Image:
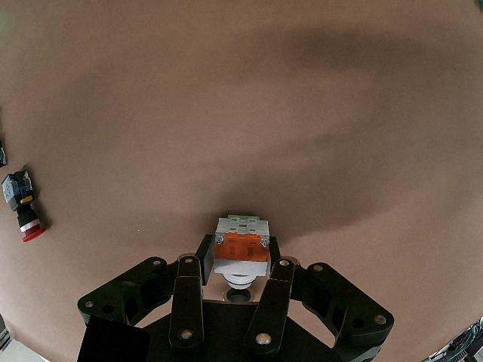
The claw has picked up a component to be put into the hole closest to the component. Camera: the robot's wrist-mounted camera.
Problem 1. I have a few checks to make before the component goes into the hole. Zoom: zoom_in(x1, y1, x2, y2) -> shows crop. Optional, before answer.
zoom_in(170, 180, 310, 320)
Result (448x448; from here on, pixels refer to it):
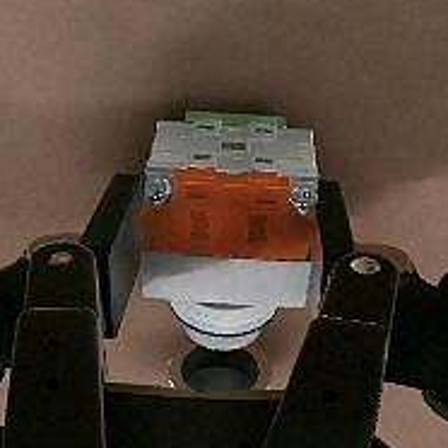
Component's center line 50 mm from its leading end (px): (232, 165)
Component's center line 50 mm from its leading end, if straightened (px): (230, 156)
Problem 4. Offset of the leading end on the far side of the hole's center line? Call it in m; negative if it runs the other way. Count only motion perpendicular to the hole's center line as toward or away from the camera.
0.0018
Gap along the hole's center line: 0.0172 m
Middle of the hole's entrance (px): (220, 369)
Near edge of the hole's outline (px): (218, 398)
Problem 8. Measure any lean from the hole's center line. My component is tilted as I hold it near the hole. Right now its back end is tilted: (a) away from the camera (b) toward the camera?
b
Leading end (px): (222, 321)
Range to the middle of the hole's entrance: 19.3 cm
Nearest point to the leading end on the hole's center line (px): (222, 325)
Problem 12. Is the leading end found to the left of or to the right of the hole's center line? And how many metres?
0.0000 m
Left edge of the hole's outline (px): (180, 367)
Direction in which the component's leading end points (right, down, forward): [-0.05, 0.93, 0.36]
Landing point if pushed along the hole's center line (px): (220, 364)
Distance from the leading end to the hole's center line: 0.0018 m
